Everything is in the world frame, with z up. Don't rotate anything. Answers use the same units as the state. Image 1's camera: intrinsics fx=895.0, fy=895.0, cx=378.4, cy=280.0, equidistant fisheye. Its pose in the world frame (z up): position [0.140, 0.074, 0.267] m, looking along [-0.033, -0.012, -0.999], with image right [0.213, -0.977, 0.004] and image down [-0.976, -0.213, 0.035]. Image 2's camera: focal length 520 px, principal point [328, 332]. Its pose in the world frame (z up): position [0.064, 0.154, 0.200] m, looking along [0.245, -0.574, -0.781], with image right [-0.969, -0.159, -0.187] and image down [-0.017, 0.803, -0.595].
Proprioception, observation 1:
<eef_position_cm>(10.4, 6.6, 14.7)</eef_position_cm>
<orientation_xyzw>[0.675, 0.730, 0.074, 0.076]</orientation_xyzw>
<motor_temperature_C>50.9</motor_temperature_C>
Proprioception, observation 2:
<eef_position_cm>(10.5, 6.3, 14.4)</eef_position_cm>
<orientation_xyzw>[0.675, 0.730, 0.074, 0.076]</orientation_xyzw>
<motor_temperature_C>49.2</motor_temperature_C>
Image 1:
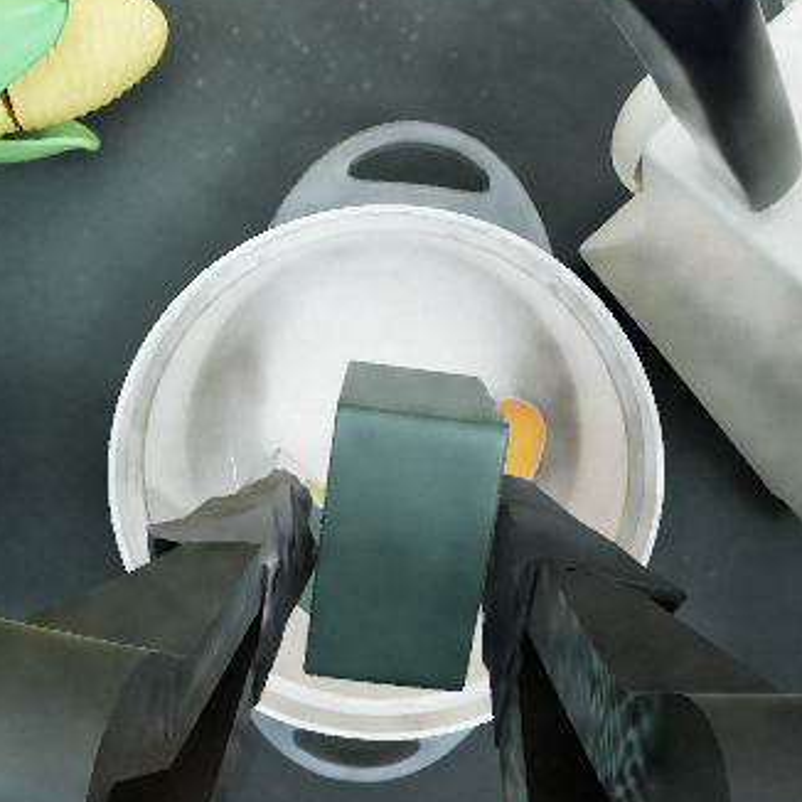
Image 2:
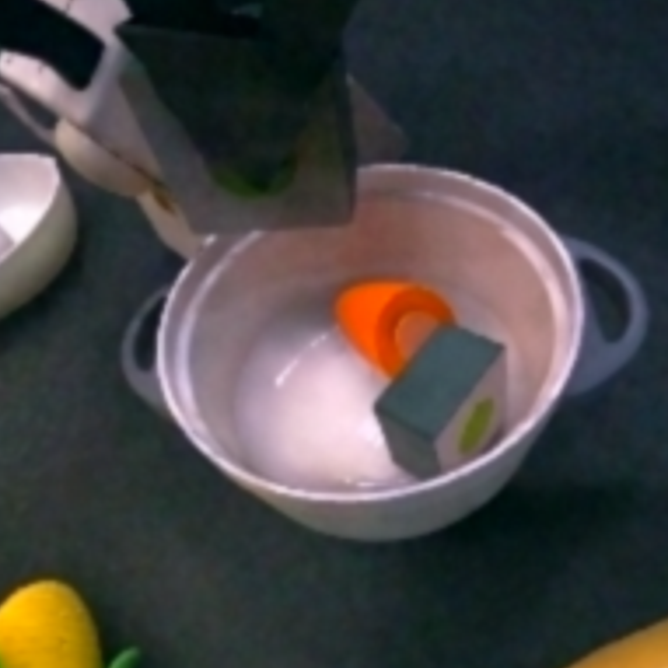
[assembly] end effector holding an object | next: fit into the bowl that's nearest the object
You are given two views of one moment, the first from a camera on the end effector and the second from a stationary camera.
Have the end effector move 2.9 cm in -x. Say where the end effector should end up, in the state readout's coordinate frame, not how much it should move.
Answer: (7.6, 6.3, 14.4)
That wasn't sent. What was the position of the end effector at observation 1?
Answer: (10.4, 6.6, 14.7)
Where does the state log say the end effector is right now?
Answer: (10.5, 6.3, 14.4)
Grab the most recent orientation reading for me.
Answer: [0.675, 0.730, 0.074, 0.076]
